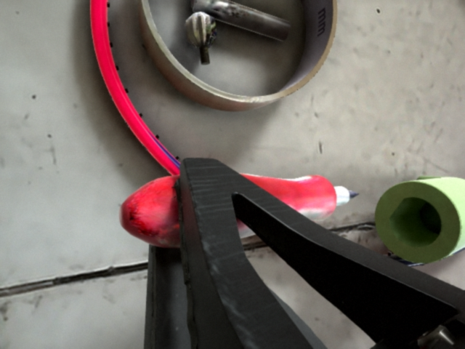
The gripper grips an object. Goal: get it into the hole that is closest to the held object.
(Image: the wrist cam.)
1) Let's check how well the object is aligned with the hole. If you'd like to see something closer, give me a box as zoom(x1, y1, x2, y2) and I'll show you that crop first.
zoom(225, 70, 465, 310)
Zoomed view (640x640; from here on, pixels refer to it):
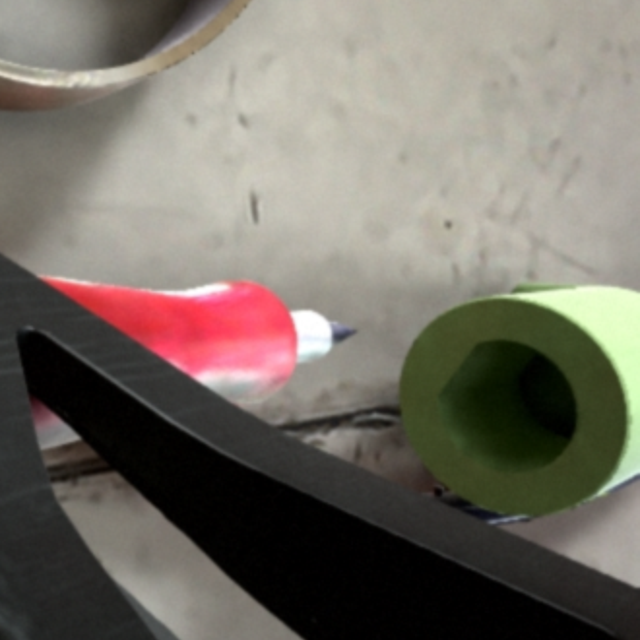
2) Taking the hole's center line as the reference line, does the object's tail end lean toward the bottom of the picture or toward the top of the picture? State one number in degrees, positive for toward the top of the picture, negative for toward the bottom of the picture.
1
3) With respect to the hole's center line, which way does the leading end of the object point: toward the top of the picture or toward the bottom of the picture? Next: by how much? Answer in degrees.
1 degree down
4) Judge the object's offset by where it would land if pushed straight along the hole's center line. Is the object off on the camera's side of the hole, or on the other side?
the other side
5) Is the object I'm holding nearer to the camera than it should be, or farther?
It's farther than it should be.
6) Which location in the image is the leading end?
(358, 331)
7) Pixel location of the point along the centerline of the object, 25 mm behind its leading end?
(272, 339)
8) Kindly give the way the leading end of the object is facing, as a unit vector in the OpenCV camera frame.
[0.76, -0.01, 0.65]
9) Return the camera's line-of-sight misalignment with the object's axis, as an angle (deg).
29
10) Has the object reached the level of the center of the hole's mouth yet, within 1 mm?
no
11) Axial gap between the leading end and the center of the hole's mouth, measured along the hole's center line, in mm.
10 mm
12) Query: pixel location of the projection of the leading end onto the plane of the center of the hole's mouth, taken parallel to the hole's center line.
(387, 327)
